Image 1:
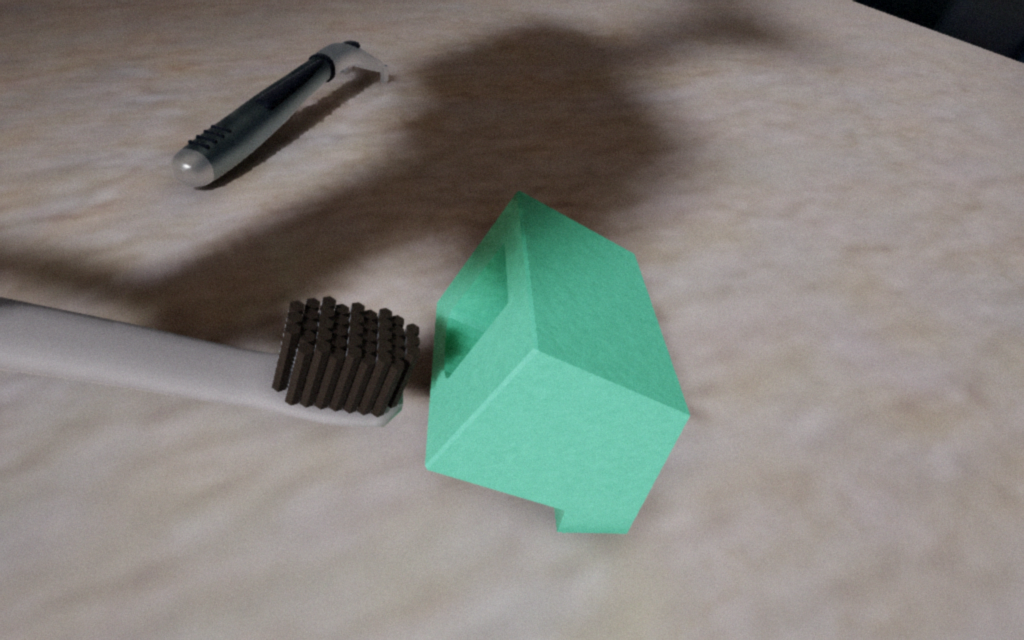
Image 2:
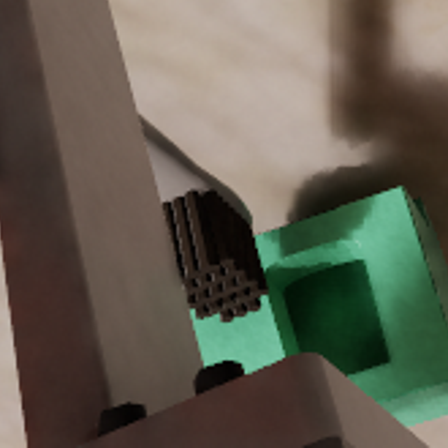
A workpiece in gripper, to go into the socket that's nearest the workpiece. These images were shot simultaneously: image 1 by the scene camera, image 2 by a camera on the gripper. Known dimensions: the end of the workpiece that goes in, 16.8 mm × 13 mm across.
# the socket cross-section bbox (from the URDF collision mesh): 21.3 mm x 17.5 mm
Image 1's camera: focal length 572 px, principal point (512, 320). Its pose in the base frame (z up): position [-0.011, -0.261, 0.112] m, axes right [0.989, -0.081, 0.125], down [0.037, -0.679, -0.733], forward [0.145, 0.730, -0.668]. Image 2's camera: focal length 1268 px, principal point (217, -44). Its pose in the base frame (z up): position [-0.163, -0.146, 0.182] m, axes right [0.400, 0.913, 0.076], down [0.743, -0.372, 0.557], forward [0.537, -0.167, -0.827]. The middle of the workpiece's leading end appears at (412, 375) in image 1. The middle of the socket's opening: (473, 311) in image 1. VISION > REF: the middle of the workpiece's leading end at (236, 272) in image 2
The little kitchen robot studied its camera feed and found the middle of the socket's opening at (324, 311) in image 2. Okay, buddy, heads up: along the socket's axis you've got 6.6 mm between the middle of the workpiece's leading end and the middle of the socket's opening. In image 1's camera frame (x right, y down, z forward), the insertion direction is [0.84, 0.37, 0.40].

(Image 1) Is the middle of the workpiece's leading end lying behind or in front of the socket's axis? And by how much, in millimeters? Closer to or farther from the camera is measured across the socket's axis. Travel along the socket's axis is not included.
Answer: 2.6 mm in front

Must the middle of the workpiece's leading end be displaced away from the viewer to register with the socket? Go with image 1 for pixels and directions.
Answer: yes

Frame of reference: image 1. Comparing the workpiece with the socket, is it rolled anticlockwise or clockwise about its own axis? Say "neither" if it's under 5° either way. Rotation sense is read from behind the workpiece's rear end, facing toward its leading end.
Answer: neither

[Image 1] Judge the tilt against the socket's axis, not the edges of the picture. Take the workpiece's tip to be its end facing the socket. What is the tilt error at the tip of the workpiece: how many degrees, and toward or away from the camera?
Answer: 3° toward the camera

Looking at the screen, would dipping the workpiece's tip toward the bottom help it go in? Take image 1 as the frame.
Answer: Yes
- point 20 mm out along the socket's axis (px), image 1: (366, 265)
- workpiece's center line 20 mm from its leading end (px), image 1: (284, 354)
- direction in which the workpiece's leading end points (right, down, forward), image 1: [0.91, 0.20, 0.37]
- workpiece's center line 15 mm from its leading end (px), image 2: (197, 238)
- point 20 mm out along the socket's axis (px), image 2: (294, 284)
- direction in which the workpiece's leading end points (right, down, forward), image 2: [0.42, 0.54, 0.73]
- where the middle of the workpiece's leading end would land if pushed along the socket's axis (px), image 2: (248, 281)
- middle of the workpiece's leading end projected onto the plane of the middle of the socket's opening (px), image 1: (448, 388)

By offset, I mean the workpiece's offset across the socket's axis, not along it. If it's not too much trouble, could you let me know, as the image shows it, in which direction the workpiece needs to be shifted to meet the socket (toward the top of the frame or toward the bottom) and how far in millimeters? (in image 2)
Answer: Toward the bottom of the frame, 5.7 mm

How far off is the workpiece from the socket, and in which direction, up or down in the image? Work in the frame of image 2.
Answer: 5.7 mm up
